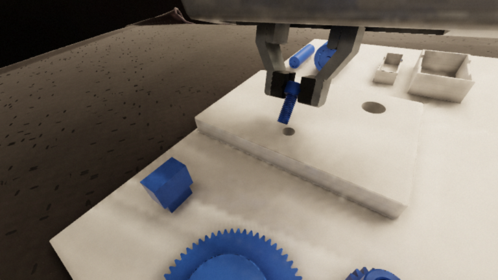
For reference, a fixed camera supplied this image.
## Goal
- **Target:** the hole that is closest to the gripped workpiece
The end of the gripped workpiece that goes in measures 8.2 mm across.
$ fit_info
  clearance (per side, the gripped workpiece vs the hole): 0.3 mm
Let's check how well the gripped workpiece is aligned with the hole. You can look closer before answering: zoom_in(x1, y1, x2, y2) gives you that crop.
zoom_in(220, 80, 320, 180)
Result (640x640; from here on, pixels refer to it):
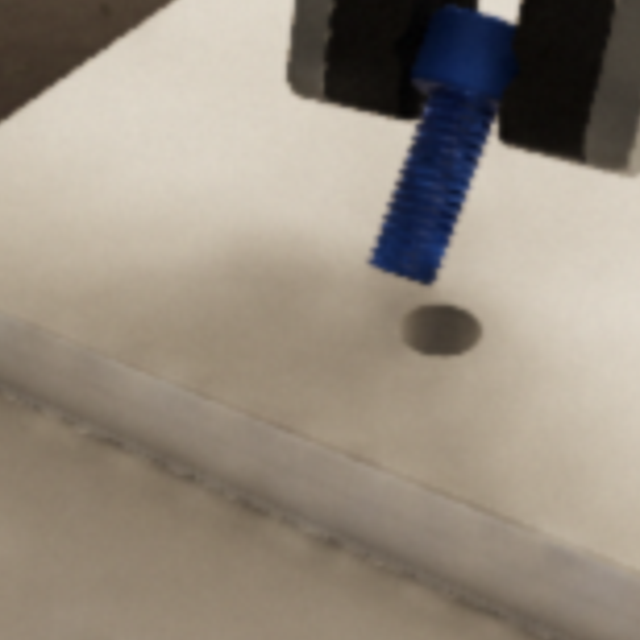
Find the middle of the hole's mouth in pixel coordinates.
[439, 329]
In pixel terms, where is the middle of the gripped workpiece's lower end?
[400, 275]
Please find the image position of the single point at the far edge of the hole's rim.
[440, 303]
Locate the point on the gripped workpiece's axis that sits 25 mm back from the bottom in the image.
[479, 58]
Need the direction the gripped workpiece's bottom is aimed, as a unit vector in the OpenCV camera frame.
[-0.33, 0.94, 0.10]
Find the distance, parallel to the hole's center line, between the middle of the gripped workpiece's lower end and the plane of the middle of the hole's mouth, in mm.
5.5 mm
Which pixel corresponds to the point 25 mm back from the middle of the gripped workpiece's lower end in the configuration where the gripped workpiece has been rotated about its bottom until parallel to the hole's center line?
[409, 72]
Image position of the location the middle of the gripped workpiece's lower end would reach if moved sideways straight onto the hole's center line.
[442, 290]
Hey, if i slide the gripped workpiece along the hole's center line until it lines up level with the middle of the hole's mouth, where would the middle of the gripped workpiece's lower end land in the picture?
[398, 314]
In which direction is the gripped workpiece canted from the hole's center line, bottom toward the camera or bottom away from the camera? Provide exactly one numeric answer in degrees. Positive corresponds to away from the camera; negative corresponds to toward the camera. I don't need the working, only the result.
-39
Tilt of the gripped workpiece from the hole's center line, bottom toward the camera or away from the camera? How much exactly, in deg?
Toward, 39°
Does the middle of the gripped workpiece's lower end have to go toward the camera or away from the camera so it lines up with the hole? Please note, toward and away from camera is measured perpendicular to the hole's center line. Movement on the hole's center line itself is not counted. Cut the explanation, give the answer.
Toward
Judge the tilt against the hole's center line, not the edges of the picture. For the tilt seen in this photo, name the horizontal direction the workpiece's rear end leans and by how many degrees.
Right, 17°
